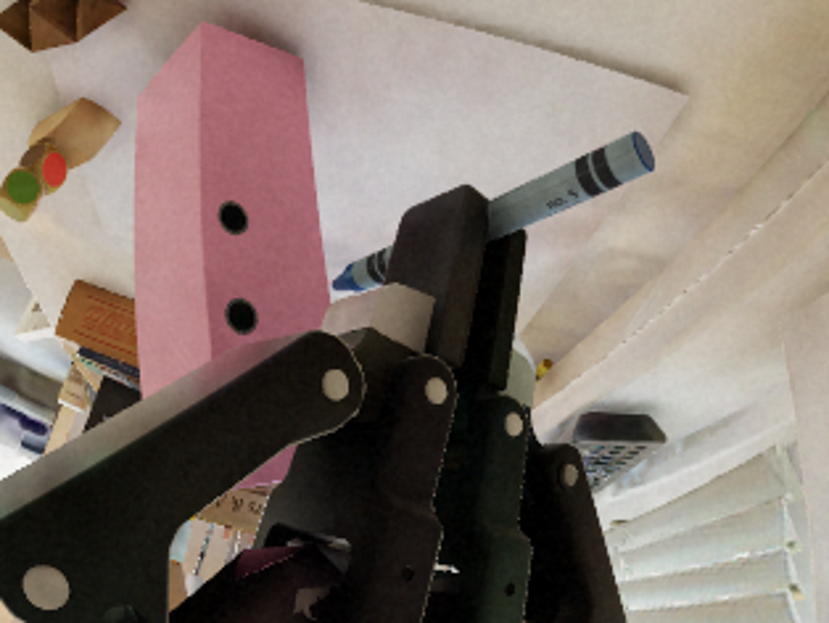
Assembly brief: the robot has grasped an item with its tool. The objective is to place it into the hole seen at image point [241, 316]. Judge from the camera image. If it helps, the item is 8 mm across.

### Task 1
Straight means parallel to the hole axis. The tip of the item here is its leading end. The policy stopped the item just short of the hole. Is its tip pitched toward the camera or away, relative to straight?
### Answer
Its tip is pitched away from the camera.

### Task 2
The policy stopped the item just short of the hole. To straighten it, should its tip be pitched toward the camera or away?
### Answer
Its tip should be pitched toward the camera.

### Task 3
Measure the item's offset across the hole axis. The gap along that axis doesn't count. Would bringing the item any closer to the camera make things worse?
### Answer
No

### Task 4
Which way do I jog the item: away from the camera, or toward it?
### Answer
toward

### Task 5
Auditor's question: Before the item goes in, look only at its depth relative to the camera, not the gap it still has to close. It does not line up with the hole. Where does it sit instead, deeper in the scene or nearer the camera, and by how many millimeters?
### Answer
Deeper in the scene, 12.2 mm
